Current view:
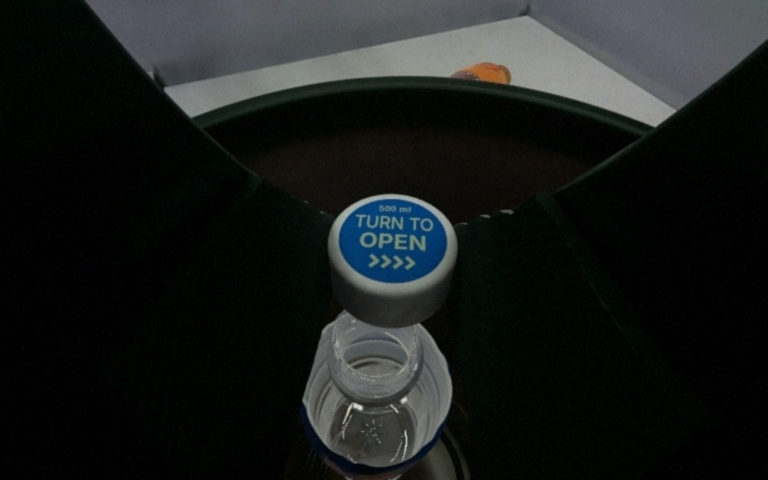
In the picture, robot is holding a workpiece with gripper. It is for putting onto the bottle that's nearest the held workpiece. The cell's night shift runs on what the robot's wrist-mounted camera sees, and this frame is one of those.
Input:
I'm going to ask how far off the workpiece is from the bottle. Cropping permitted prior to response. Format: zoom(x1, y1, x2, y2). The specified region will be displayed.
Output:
zoom(210, 200, 490, 480)
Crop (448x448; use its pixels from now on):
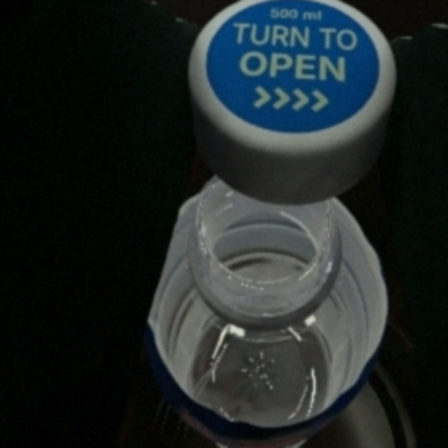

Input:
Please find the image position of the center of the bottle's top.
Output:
(265, 216)

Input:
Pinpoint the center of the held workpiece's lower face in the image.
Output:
(289, 117)

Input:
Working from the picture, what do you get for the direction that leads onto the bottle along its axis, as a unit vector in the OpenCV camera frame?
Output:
[-0.03, 0.59, 0.81]

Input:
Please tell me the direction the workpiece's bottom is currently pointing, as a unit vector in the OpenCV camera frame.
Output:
[-0.02, 0.63, 0.78]

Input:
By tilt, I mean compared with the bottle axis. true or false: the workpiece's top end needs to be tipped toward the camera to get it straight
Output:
true

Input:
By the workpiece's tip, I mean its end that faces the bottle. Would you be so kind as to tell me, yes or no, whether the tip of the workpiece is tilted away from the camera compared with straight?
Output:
No

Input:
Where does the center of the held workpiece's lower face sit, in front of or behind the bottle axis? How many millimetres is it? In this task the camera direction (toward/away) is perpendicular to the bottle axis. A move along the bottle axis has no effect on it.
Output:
behind, 10.2 mm

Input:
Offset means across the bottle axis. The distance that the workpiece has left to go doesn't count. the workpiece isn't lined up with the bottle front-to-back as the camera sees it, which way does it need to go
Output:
forward, toward the camera

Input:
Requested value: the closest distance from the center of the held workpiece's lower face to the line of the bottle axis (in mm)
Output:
10.7 mm
